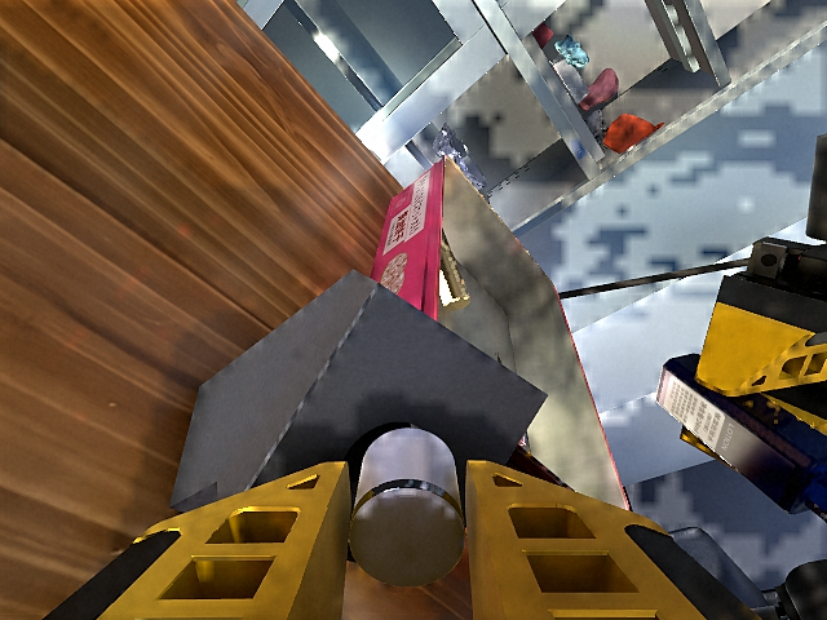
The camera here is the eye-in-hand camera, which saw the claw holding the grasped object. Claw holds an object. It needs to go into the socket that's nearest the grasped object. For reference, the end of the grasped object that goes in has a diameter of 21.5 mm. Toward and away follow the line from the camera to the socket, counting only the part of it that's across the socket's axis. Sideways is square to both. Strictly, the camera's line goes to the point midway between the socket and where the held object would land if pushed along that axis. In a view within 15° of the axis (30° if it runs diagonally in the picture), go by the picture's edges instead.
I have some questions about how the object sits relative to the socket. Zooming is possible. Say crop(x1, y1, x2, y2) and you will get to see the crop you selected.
crop(290, 310, 560, 580)
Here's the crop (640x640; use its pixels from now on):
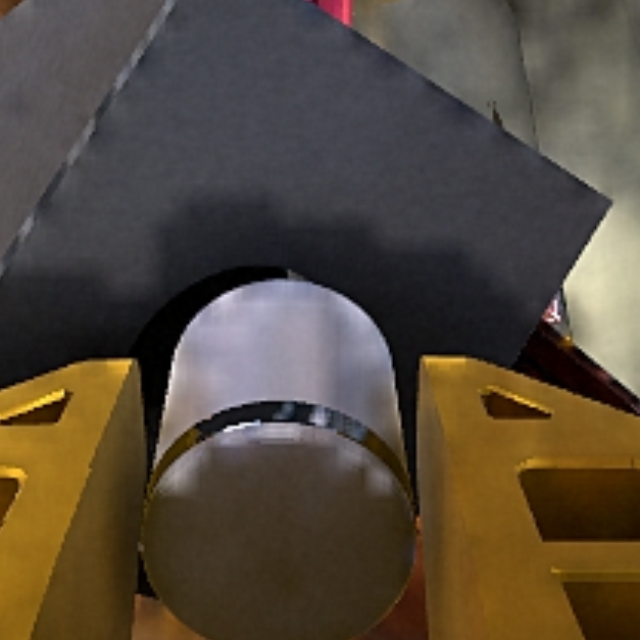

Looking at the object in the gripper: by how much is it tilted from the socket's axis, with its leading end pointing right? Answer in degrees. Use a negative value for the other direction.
22.2

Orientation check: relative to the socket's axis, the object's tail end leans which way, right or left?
left

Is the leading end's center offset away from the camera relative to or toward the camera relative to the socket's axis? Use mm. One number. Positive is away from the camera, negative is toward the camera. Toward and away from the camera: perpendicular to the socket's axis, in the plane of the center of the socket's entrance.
-4.5

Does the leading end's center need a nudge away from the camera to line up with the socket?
yes
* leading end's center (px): [282, 372]
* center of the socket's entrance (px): [233, 374]
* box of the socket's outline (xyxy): [117, 265, 337, 479]
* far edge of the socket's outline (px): [283, 446]
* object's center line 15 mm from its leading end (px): [280, 485]
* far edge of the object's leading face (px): [328, 455]
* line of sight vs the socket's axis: 40.9°
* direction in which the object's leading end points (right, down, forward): [0.00, -0.28, 0.96]
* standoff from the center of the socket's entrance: 9.5 mm
